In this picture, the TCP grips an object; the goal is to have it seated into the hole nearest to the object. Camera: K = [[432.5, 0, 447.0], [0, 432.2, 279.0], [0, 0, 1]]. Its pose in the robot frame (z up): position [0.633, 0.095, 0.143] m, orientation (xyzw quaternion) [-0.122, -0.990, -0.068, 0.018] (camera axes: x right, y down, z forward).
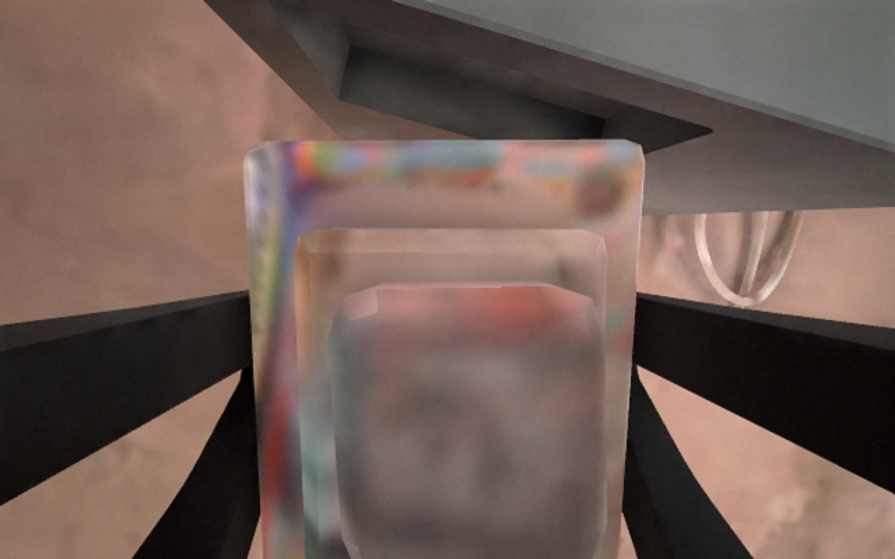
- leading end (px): (442, 160)
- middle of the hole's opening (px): (479, 111)
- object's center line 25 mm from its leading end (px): (445, 300)
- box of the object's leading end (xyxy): [241, 135, 645, 176]
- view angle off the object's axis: 81 deg
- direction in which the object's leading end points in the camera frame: [-0.02, -0.99, -0.12]
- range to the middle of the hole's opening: 7.7 cm
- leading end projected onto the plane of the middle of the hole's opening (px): (455, 111)
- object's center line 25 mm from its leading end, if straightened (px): (408, 296)
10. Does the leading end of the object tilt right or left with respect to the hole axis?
left
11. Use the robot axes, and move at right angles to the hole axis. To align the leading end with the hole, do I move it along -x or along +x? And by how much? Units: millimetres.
3.4 mm -x
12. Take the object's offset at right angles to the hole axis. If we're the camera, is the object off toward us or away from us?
away from us
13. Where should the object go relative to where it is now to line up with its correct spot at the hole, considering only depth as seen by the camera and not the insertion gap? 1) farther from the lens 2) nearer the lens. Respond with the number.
2
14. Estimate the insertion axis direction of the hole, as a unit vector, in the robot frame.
[-0.48, -0.88, 0.00]
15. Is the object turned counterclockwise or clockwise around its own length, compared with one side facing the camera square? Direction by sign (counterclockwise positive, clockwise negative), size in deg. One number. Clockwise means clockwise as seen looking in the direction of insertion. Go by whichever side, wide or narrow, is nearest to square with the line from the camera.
-2
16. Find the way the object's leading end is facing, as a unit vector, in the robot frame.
[-0.22, -0.97, -0.01]
